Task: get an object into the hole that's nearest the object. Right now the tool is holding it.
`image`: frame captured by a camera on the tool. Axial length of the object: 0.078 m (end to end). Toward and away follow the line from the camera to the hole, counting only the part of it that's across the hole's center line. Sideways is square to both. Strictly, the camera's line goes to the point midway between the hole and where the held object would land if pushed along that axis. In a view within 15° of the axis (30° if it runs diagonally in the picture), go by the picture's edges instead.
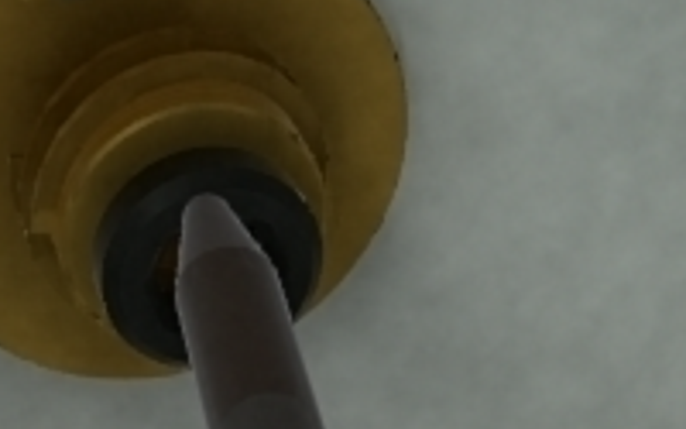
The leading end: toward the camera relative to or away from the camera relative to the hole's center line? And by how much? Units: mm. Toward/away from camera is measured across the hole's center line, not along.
Toward, 7.1 mm
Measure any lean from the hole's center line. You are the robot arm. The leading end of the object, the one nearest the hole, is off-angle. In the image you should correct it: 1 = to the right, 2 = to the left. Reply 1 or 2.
2
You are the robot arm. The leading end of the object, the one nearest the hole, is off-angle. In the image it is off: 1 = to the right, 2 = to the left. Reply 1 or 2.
1
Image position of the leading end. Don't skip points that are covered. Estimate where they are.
[205, 211]
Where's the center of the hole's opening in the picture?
[216, 276]
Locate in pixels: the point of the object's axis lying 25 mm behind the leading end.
[259, 406]
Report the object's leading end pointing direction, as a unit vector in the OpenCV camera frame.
[-0.14, -0.42, 0.90]
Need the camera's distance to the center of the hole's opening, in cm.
21.3 cm
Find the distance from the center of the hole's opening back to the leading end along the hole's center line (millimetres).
2.1 mm
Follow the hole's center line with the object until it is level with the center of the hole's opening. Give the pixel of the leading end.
[198, 198]
